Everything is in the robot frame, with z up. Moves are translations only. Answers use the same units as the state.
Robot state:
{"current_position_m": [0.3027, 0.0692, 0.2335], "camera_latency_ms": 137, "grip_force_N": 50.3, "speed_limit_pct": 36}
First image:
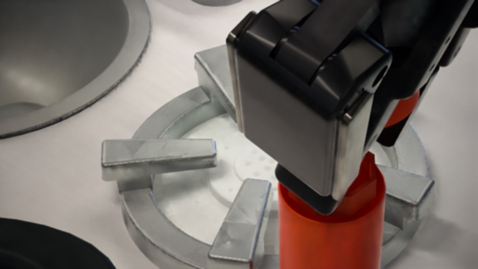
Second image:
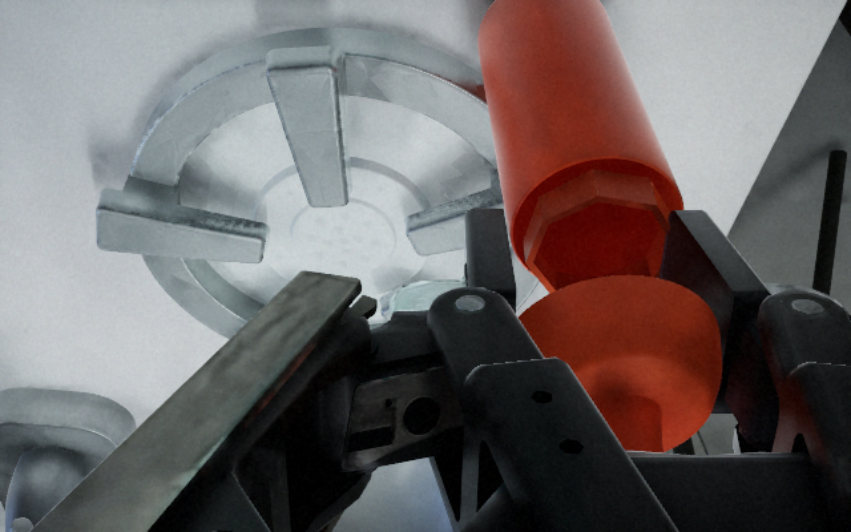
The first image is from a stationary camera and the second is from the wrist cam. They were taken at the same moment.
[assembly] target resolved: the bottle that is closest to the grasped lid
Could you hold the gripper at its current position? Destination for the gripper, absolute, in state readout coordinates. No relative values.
[0.3027, 0.0692, 0.2335]
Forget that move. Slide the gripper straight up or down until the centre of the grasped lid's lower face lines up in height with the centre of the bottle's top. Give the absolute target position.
[0.3027, 0.0692, 0.2035]
